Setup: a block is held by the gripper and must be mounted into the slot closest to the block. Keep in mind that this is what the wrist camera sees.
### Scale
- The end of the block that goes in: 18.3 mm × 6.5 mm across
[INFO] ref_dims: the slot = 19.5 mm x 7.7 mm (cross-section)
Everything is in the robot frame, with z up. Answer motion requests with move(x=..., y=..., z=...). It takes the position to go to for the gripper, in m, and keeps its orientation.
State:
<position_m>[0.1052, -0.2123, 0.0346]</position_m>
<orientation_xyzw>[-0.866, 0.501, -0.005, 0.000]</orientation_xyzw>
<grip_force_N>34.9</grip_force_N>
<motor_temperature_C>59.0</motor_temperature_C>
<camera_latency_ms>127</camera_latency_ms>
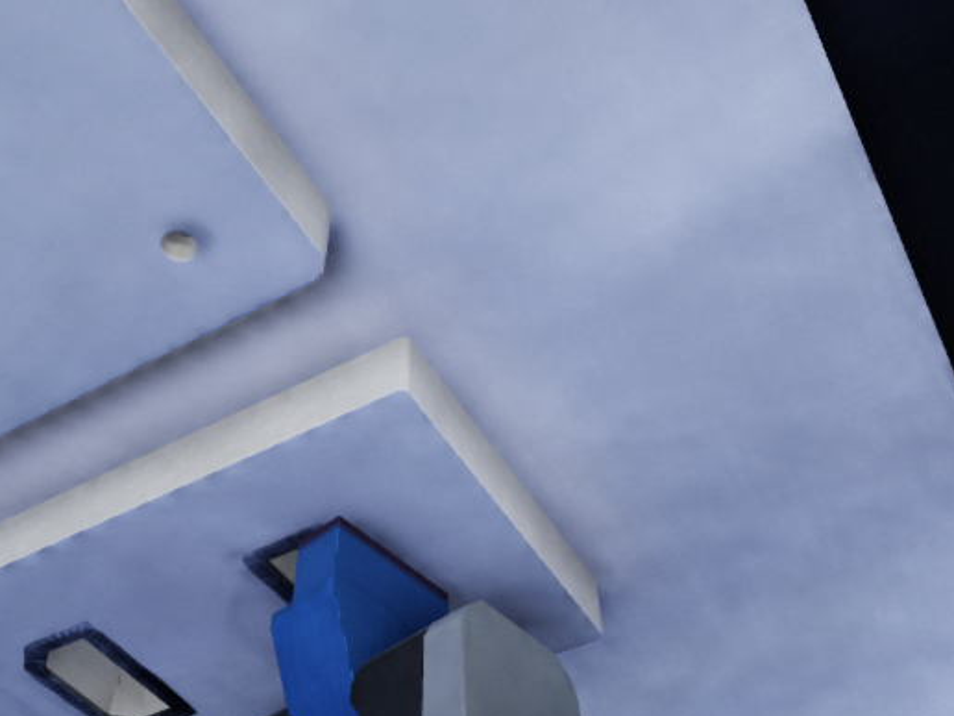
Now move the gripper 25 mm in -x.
move(x=0.0802, y=-0.2123, z=0.0346)
